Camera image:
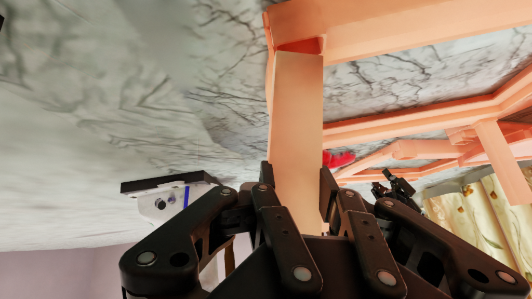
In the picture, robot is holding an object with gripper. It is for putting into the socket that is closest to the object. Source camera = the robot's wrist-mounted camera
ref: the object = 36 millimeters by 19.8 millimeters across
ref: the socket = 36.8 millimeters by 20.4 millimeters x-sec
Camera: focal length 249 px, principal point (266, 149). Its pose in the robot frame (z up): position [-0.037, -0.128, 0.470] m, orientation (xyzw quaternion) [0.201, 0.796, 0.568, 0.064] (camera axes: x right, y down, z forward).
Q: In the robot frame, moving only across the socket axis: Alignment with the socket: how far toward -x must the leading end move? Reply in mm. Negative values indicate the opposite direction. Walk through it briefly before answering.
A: Move to the right ≈ 3.6 mm, along [-0.99, 0.14, 0.00]
Move away from the viewer ≈ 0.4 mm, along [0.14, 0.99, 0.00]
x: 3.6 × -0.99 + 0.4 × 0.14 = -3.5 mm
So: 3.5
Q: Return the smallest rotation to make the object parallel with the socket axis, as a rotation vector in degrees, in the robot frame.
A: [1, -12, 0]
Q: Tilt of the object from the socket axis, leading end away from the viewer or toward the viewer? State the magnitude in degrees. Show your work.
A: If it were straight, the object would be seen about 52° from end-on
It's seen about 55° from end-on
Its back end leans 55 - 52 = 3° away from the viewer, so its leading end points toward the viewer
So: Toward, 3°
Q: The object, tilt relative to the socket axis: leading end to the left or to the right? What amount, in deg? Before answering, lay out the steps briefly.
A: Leading end at (297, 60)
50 mm back along its center line: (295, 121)
If it were straight, that would be at (309, 118)
The difference has a component of 15.1 px to the left
At about 1.42 px/mm, that's 15.1 / 1.42 = 10.6 mm
Its back end leans asin(10.6 / 50) = 12° that way, so its leading end points to the right
So: Right, 12°
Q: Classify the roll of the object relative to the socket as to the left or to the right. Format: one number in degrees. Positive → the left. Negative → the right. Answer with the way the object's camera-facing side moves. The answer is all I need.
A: -14
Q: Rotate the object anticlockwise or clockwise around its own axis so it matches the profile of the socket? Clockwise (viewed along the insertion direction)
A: Anticlockwise
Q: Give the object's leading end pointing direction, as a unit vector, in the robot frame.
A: [-0.22, -0.02, -0.98]
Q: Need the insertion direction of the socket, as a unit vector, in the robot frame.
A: [0.00, 0.00, -1.00]
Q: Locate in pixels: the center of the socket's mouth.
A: (299, 50)
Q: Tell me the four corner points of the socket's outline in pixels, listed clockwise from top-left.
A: (275, 45), (324, 35), (322, 54), (278, 63)
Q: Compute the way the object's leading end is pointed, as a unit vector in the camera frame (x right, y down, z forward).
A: [0.07, -0.96, 0.25]
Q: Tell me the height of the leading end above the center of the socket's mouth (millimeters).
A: 9.6 mm
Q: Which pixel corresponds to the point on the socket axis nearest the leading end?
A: (302, 59)
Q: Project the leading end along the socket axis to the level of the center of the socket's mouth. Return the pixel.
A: (295, 51)
